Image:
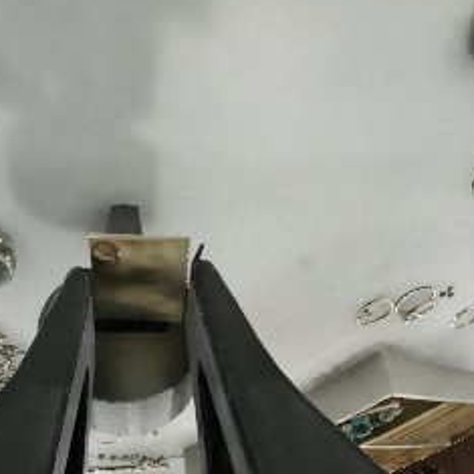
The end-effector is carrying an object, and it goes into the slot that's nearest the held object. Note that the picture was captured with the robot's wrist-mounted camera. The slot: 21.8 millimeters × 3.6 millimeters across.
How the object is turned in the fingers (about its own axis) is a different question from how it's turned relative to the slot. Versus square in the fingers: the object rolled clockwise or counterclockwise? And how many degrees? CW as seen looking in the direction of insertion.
5 degrees clockwise
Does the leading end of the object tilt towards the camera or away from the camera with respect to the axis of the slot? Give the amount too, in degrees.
1 degree away
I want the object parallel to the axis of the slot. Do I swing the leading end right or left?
left
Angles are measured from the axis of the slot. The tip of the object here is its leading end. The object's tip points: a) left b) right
b
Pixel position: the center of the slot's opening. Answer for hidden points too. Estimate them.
(122, 325)
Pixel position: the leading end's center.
(139, 318)
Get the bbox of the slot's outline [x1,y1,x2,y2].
[73, 318, 170, 332]
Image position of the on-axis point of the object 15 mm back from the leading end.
(136, 282)
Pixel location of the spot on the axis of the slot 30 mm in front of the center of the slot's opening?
(118, 242)
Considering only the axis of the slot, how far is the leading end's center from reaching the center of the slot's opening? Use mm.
1.6 mm
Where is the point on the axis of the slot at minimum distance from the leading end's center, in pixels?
(121, 322)
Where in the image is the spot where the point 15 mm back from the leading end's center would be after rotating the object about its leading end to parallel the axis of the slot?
(140, 281)
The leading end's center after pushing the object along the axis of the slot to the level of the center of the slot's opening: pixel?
(139, 322)
